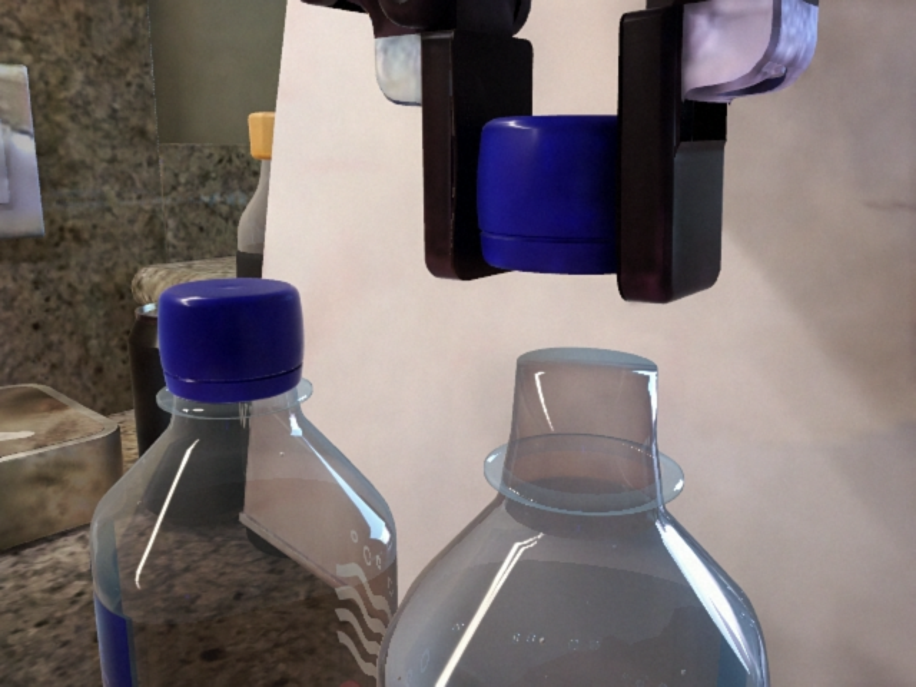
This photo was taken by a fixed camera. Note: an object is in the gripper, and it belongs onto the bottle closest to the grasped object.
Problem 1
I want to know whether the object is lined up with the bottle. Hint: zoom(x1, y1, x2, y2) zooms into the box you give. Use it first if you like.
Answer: zoom(280, 0, 760, 480)
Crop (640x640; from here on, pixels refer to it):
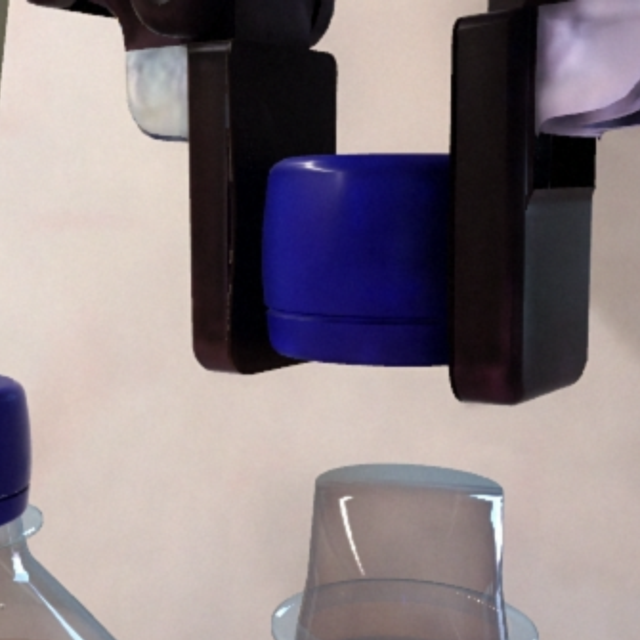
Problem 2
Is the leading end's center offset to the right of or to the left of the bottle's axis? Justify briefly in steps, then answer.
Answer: Leading end at [391, 350], bottle at [408, 484]
Gap along the axis ≈ 16.7 mm
Pushed straight on, it lands at [386, 487]
Its miss has a component of 21.9 px to the left
Scale that way ≈ 8.31 px/mm
Offset = 21.9 / 8.31 = 2.6 mm
Answer: left
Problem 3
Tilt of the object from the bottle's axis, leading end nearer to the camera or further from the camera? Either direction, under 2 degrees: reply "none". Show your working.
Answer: If it were straight, the object would be seen about 82° from end-on
It's seen about 83° from end-on
Its upper end leans 83 - 82 = 1° further from the camera, so its leading end points nearer to the camera
Answer: none
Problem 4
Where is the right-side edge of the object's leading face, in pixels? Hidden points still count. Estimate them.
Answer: [517, 352]
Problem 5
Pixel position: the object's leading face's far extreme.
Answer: [393, 336]
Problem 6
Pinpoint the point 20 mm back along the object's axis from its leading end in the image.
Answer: [396, 174]
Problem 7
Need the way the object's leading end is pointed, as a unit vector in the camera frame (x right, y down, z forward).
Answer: [0.00, 0.97, 0.23]
